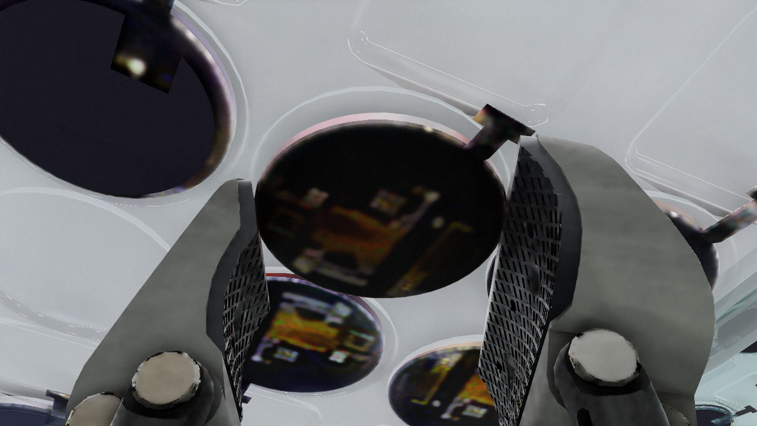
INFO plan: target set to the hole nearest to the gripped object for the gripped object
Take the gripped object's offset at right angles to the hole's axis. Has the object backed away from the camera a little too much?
Yes

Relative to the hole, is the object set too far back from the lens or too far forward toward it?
Too far back from the lens, 0.7 mm.

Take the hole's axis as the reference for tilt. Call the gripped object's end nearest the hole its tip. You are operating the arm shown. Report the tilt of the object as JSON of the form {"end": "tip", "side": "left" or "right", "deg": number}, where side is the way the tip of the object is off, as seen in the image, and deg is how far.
{"end": "tip", "side": "left", "deg": 3}

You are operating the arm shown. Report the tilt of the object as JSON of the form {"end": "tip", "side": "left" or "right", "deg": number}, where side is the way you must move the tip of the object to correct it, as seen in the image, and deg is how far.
{"end": "tip", "side": "right", "deg": 3}
